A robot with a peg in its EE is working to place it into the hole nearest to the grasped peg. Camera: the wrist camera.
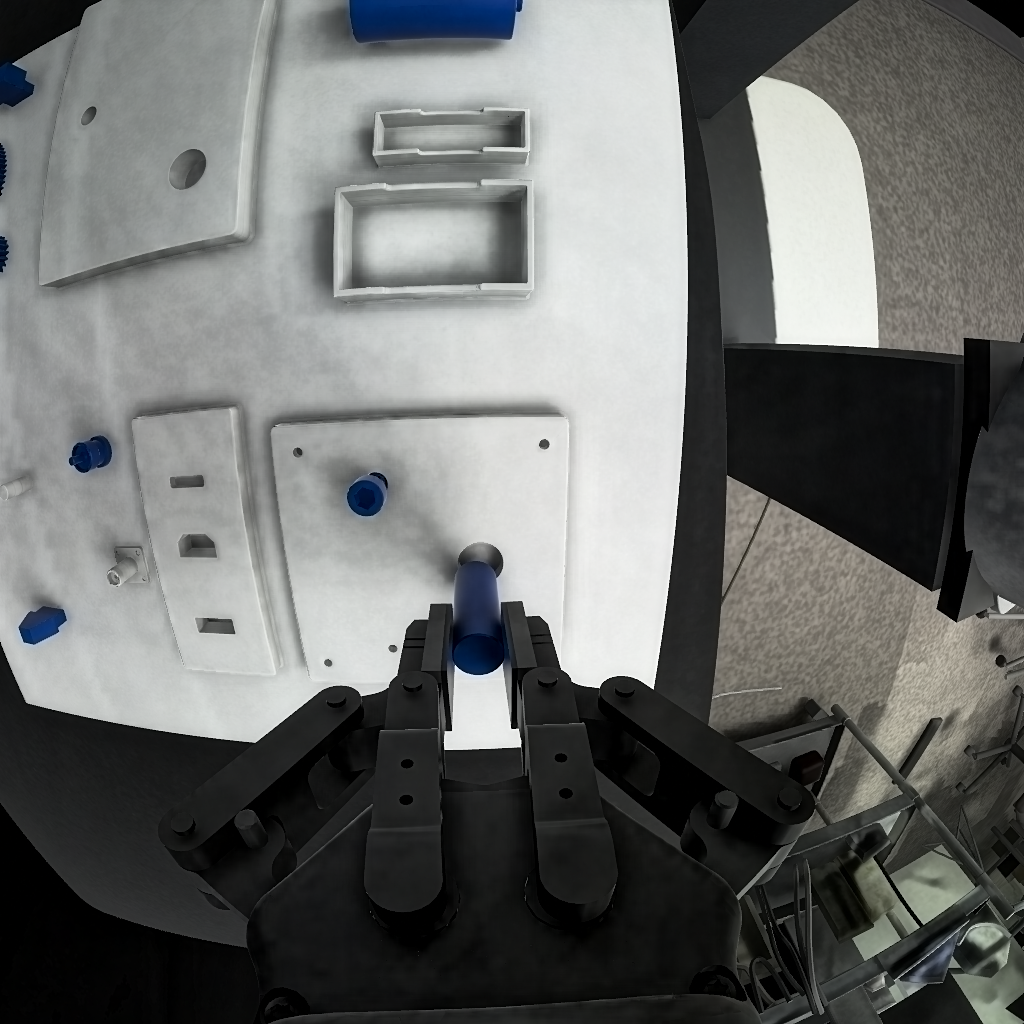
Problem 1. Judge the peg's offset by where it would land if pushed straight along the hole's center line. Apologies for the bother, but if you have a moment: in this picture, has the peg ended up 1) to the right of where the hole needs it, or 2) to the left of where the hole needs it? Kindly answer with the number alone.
2

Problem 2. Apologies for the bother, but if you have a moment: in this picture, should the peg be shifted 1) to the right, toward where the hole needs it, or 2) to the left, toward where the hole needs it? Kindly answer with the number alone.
1

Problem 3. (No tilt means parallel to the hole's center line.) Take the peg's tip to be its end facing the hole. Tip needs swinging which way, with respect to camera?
Away from the camera.

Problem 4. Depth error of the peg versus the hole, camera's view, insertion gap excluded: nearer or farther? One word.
farther

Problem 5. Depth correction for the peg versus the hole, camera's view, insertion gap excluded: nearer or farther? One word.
nearer

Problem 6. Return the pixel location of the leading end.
[475, 579]

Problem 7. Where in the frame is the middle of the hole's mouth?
[480, 563]

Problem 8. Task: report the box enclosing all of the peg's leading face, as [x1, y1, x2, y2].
[454, 560, 496, 597]

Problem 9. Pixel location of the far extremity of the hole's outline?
[481, 584]

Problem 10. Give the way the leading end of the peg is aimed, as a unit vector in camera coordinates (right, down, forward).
[-0.08, -0.36, 0.93]

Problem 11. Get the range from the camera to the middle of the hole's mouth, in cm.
19.7 cm

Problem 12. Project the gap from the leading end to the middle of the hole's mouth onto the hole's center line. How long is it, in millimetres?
0.7 mm

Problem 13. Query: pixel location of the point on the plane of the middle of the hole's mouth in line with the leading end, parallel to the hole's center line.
[475, 578]

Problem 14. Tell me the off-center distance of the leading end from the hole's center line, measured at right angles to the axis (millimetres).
6.4 mm
